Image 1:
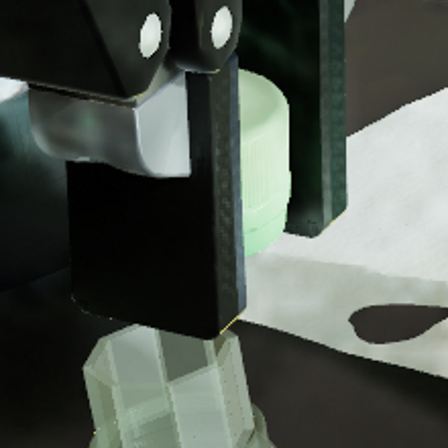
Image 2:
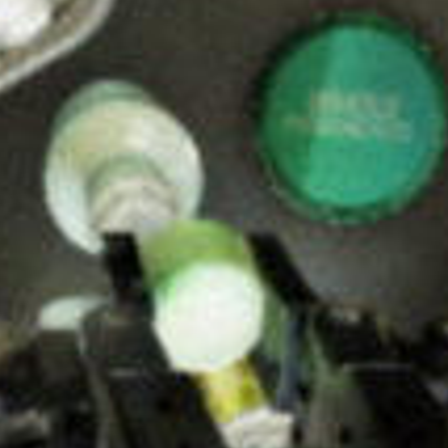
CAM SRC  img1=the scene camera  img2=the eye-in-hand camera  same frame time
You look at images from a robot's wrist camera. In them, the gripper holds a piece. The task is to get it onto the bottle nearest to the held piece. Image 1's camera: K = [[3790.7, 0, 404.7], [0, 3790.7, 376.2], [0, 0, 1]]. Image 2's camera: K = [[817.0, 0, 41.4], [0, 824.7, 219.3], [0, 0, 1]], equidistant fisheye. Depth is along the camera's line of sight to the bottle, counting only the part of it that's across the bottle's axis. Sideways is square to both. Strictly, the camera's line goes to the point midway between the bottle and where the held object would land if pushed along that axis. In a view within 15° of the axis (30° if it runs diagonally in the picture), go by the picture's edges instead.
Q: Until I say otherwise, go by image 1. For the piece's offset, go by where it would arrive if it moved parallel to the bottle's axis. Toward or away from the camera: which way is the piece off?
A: Away from the camera
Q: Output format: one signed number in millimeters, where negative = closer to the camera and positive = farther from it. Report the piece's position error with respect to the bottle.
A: 6
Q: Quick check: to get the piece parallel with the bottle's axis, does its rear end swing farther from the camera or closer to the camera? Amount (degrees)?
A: 3° farther
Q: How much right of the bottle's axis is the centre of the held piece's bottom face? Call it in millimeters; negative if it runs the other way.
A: 7
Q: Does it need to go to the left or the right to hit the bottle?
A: left
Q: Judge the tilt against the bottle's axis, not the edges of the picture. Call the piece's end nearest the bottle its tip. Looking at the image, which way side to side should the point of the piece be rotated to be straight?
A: Right
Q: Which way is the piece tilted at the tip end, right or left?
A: Left
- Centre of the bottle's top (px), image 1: (160, 351)
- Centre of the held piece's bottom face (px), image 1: (190, 220)
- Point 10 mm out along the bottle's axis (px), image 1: (147, 285)
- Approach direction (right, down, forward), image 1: [0.14, 0.87, 0.47]
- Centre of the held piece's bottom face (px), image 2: (188, 274)
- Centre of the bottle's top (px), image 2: (141, 240)
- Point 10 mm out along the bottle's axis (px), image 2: (145, 253)
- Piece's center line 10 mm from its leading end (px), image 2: (197, 298)
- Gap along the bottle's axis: 15 mm
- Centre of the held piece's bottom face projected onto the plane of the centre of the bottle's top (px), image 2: (179, 253)
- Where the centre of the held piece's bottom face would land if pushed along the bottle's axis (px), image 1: (210, 322)
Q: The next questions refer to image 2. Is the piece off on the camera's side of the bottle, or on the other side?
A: the other side
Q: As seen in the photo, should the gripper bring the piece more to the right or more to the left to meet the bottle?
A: It should bring it more to the left.
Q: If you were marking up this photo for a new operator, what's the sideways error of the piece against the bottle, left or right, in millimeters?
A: Right, 7 mm
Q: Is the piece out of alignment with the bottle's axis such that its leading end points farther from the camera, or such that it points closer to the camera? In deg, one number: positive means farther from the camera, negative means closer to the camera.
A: -10
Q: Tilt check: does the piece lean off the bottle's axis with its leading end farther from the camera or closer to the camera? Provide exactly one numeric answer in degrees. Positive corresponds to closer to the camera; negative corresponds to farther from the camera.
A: 10
